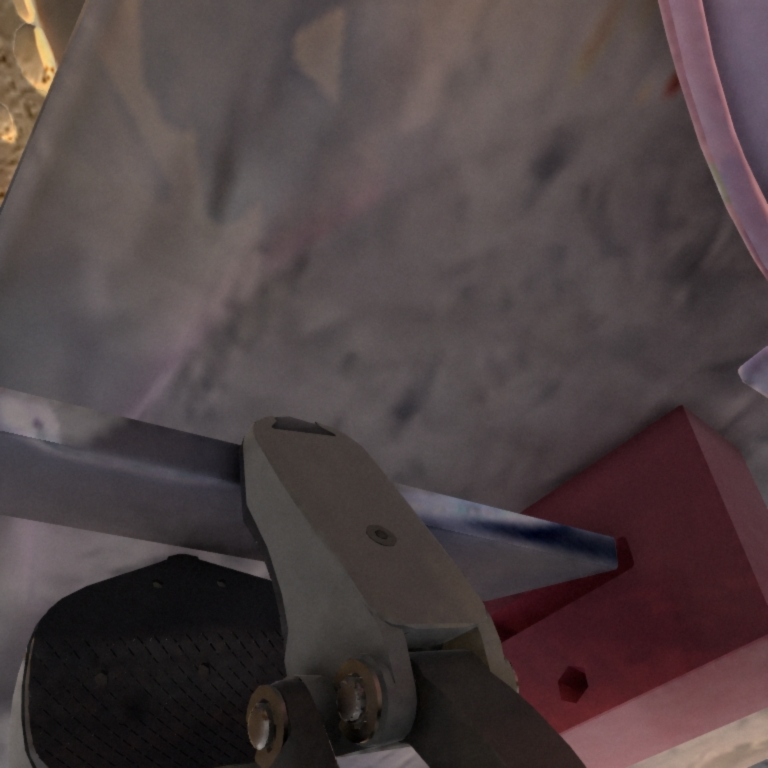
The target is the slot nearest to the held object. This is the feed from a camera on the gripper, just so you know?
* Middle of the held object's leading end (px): [548, 572]
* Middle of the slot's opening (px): [554, 594]
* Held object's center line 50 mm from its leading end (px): [355, 531]
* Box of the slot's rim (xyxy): [484, 534, 635, 650]
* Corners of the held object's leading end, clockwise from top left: [488, 574], [617, 536], [620, 570], [489, 603]
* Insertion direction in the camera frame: [0.76, 0.48, 0.44]
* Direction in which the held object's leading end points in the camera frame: [0.84, 0.27, 0.47]
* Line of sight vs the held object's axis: 48 degrees
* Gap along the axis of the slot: 6 mm
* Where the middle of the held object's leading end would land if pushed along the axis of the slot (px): [566, 582]
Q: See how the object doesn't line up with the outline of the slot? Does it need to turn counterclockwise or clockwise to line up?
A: counterclockwise
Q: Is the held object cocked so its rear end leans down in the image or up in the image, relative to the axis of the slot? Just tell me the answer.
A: Down
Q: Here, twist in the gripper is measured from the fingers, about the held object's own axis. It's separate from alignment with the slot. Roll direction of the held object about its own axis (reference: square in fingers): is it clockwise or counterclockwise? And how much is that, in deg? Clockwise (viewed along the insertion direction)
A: Clockwise, 18 degrees
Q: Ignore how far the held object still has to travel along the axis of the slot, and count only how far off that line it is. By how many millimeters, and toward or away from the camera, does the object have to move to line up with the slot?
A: 2 mm away from the camera.
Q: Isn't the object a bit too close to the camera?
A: Yes
